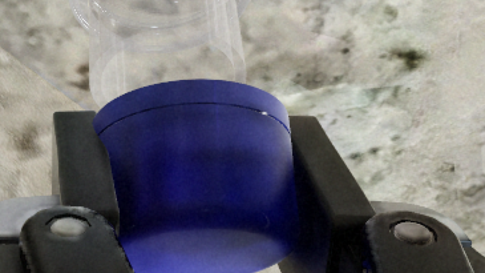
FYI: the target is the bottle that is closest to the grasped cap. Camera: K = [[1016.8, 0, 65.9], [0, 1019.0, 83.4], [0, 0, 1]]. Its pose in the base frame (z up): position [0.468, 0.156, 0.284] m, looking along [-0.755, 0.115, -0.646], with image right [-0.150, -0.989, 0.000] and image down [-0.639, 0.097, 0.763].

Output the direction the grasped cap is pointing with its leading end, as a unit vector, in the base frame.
[0.21, -0.02, -0.98]

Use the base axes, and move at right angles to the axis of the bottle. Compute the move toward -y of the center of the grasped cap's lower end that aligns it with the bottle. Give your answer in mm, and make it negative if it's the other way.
-2.7

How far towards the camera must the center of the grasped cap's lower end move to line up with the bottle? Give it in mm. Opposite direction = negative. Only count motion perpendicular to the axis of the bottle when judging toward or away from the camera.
3.7

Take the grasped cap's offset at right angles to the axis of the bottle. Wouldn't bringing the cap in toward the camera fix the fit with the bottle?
Yes

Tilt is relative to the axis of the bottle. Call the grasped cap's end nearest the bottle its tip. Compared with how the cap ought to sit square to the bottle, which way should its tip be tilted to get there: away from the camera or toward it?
Away from the camera

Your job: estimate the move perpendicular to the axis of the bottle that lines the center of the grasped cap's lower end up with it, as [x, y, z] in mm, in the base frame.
[3.7, 2.7, 0.0]

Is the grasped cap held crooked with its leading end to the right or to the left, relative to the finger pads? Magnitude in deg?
right, 1°

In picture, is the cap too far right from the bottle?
Yes

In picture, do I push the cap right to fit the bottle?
No

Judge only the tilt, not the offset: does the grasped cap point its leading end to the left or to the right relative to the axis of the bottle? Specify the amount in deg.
right, 1°
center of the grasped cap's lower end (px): [188, 124]
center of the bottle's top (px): [167, 82]
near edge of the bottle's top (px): [162, 28]
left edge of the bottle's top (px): [89, 89]
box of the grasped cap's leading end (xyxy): [91, 78, 287, 163]
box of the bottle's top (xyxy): [90, 28, 245, 129]
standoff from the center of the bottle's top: 6.1 mm
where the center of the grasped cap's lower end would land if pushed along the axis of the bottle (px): [185, 94]
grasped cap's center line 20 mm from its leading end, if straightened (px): [199, 231]
